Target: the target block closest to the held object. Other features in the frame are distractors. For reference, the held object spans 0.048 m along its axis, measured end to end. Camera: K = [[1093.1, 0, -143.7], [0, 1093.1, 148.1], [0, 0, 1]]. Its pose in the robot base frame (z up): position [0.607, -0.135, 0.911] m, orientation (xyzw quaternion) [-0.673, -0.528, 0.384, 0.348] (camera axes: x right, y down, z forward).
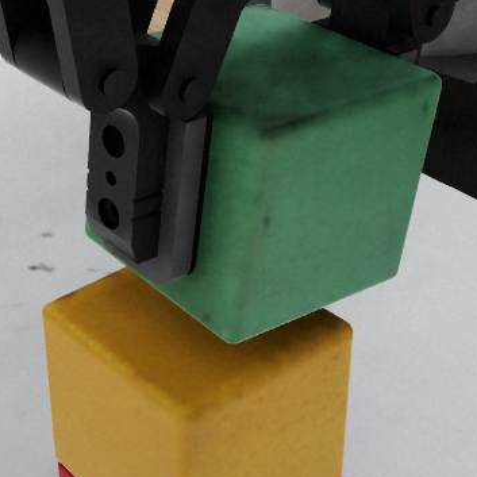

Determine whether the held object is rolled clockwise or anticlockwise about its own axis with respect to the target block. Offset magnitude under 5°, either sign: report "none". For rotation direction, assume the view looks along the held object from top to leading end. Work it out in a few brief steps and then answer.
Across its leading end, its midline runs from (161, 209) to (318, 314)
Matched to the target block, that would run from (160, 209) to (319, 313)
So it's rolled about 1° clockwise
So: none

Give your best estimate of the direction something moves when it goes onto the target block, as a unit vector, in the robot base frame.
[0.00, 0.00, -1.00]

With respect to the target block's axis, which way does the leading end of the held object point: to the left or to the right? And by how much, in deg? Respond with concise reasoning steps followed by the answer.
Leading end at (233, 257)
30 mm back along its center line: (251, 136)
If it were straight, that would be at (235, 137)
The difference has a component of 16.5 px to the right
At about 5.14 px/mm, that's 16.5 / 5.14 = 3.2 mm
Its top leans asin(3.2 / 30) = 6° that way, so its leading end points to the left
So: Left, 6°

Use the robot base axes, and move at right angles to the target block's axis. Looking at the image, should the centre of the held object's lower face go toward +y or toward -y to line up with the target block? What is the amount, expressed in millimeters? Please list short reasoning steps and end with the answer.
Move to the right ≈ -9.0 mm, along [0.41, 0.91, 0.00]
Move away from the viewer ≈ -11.1 mm, along [-0.91, 0.41, 0.00]
y: -9.0 × 0.91 + -11.1 × 0.41 = -12.7 mm
So: -y, 12.7 mm

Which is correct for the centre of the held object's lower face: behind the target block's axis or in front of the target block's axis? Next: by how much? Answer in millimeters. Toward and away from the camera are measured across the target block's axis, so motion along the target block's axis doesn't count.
Behind, 11.1 mm

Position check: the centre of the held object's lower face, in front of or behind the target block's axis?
Behind

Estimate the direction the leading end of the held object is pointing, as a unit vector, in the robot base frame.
[-0.03, -0.11, -0.99]

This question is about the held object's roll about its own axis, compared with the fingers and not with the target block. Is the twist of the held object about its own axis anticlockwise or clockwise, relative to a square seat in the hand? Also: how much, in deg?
Clockwise, 1°

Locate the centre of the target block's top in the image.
(190, 312)

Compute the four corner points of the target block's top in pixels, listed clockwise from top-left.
(38, 303), (196, 229), (357, 322), (183, 417)

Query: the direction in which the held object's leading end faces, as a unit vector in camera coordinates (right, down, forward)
[0.04, 0.88, 0.48]

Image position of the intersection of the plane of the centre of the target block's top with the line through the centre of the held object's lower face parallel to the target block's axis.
(233, 284)

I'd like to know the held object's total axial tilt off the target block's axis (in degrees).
6°

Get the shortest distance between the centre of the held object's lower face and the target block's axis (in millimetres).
14.2 mm
